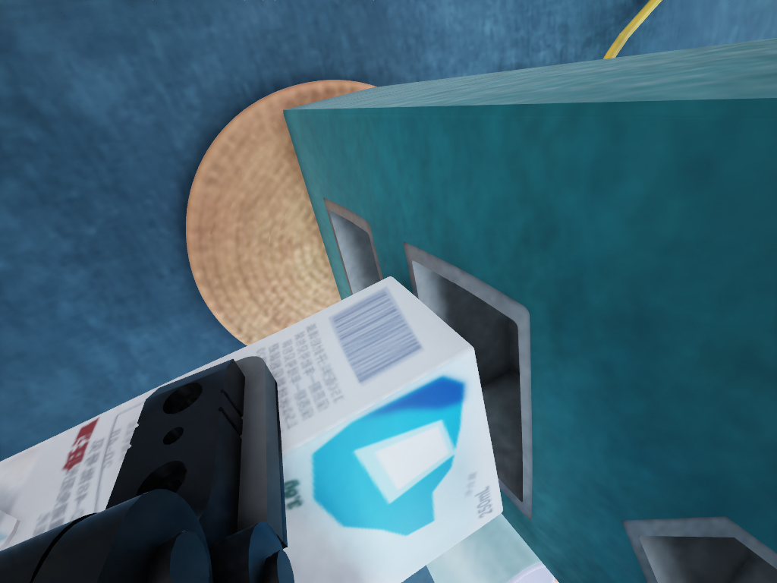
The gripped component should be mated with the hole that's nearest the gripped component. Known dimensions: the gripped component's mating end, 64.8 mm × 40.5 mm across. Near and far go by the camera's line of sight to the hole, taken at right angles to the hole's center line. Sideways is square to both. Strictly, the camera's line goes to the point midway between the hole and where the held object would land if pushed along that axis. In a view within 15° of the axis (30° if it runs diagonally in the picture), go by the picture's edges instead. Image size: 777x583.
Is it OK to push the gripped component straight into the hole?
Not yet. Swing the gripped component's tail end 5° towards the camera, pivoting on its leading end. Shift the gripped component 2.3 mm towards the camera. Then slide it straight in.
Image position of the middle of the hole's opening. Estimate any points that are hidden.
(467, 382)
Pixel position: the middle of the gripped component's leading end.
(448, 393)
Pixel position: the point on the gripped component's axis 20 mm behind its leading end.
(386, 429)
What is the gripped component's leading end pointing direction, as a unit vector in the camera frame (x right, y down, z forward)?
[0.88, -0.42, 0.24]
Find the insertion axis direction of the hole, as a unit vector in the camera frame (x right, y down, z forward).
[0.86, -0.39, 0.32]
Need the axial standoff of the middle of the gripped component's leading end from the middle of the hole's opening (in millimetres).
5.7
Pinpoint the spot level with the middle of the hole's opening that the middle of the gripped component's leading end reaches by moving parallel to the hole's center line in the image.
(464, 383)
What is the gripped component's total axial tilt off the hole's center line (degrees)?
5
